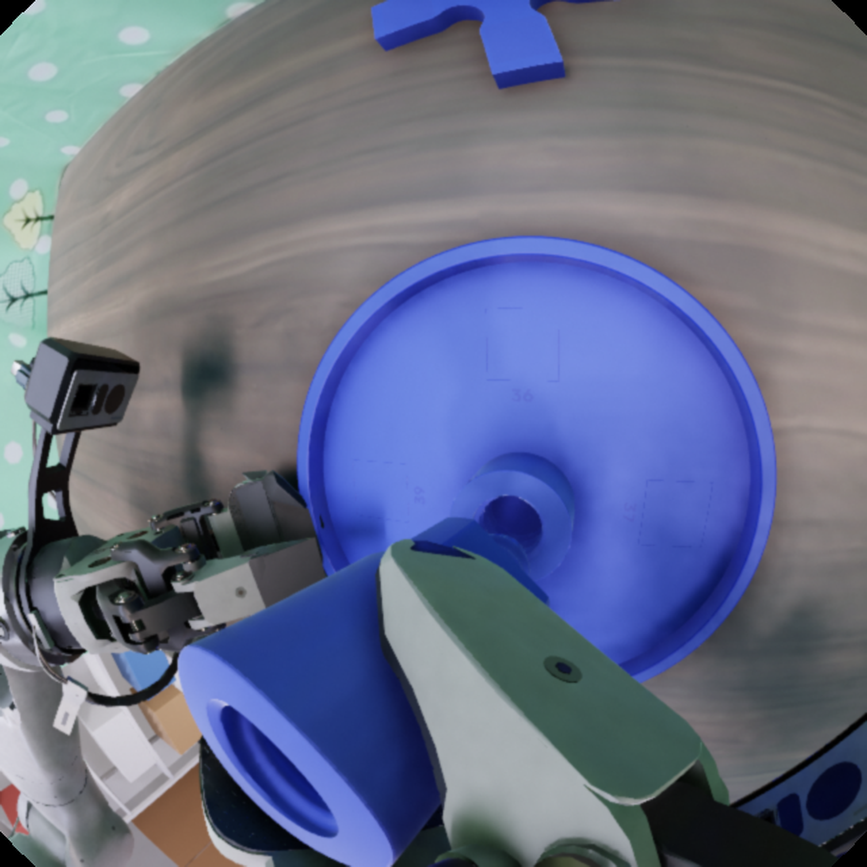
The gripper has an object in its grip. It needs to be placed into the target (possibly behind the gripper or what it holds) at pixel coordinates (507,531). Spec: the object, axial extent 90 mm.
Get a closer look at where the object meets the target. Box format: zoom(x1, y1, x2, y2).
zoom(260, 430, 620, 790)
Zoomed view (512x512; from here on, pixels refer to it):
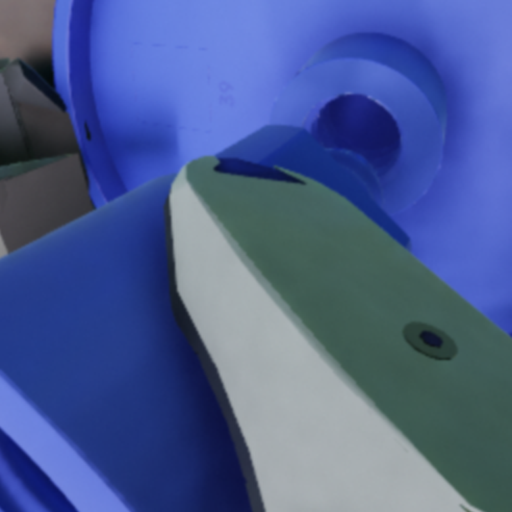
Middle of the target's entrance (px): (350, 144)
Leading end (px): (342, 184)
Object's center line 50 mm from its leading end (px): (218, 309)
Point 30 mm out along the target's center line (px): (319, 207)
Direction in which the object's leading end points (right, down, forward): [0.49, -0.10, 0.87]
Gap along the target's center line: 18 mm
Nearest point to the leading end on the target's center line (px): (334, 178)

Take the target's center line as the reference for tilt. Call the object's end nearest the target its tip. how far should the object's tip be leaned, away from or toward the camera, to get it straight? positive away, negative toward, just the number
-1.8°

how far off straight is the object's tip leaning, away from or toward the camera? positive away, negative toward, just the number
+1.8°

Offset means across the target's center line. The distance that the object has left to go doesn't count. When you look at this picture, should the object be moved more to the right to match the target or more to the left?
left
